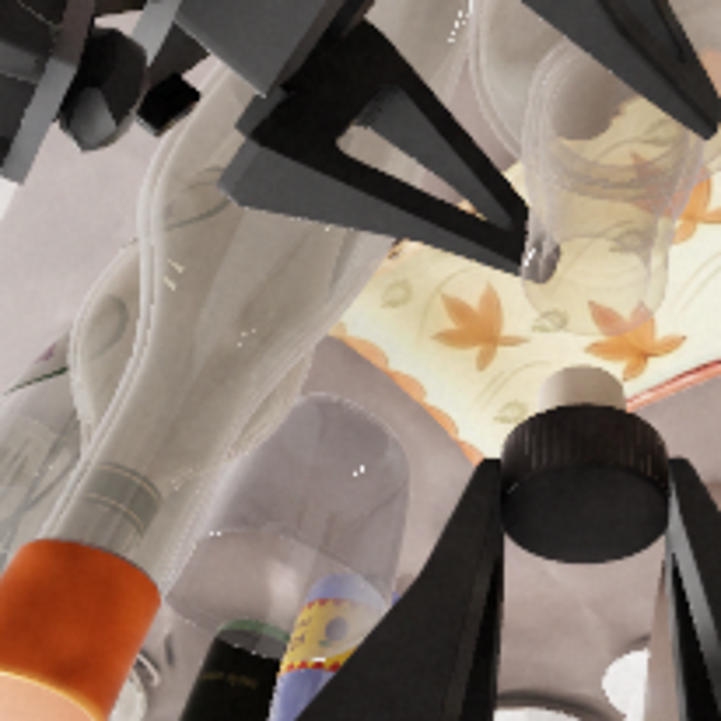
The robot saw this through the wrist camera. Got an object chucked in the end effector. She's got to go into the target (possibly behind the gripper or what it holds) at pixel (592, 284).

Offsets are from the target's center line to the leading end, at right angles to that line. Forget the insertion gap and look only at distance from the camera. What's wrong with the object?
Too close to the camera.
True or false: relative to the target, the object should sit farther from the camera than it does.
True
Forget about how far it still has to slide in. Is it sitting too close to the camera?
Yes
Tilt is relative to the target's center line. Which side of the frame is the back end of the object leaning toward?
Right
